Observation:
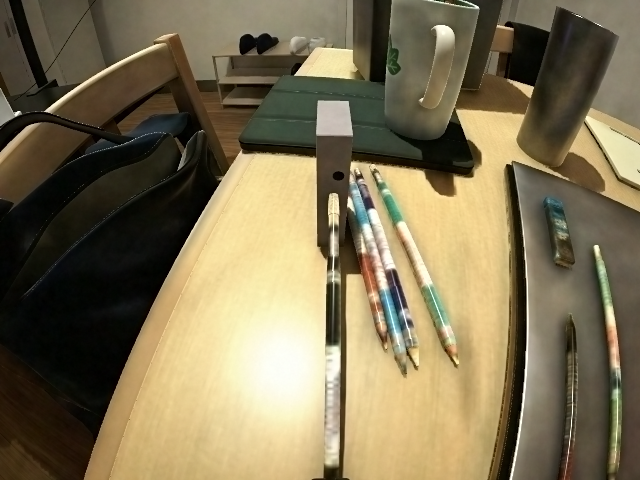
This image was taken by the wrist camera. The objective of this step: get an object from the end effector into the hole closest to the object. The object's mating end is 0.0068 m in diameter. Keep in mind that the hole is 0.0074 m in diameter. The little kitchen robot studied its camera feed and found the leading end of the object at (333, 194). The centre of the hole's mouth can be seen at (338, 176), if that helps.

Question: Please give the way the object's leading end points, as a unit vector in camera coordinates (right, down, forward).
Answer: [0.02, -0.89, 0.45]

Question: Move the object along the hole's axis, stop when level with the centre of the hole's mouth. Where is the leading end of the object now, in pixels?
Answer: (333, 187)

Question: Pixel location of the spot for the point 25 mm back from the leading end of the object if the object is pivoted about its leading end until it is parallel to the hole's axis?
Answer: (334, 224)

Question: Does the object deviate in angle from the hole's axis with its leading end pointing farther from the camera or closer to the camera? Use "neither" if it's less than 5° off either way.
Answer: closer

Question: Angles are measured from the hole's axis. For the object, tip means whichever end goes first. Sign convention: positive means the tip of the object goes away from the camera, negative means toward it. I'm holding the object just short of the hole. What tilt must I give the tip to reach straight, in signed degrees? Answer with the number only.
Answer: 13

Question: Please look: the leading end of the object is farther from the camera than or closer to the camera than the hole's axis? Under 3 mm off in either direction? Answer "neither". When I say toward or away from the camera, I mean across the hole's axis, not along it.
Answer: farther

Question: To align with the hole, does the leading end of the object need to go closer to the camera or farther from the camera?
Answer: closer

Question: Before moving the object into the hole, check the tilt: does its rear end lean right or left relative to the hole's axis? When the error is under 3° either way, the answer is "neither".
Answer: neither

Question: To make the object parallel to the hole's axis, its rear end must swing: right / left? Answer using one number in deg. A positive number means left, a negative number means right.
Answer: -1

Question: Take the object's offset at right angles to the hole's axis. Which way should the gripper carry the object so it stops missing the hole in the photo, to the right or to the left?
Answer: It should carry it to the right.

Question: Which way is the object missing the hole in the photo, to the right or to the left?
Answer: It's missing it to the left.
